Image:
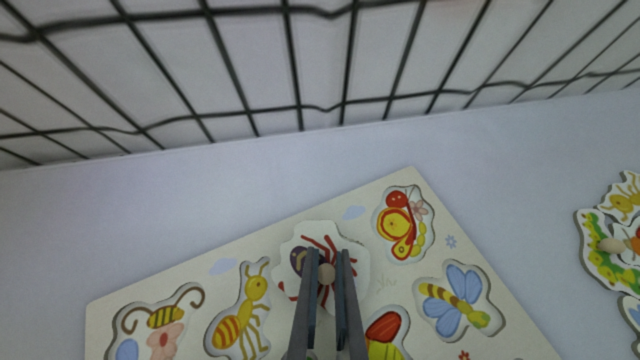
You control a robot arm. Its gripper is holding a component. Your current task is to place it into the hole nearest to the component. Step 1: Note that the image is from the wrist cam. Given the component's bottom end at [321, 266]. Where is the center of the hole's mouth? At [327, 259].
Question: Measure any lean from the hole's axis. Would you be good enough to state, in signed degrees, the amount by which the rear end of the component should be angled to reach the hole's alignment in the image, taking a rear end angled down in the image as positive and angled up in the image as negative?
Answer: -20°
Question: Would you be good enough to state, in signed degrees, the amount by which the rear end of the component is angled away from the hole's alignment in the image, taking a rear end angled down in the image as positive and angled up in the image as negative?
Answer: +20°
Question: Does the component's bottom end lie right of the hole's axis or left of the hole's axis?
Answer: left
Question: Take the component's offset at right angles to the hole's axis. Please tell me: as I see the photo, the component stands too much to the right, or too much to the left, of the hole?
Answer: Too much to the left
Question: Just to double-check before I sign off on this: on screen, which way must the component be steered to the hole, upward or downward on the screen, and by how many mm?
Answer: Upward, 7.4 mm
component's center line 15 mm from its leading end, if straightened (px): [321, 265]
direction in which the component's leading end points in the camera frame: [-0.01, 0.09, 1.00]
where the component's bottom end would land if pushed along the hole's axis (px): [322, 269]
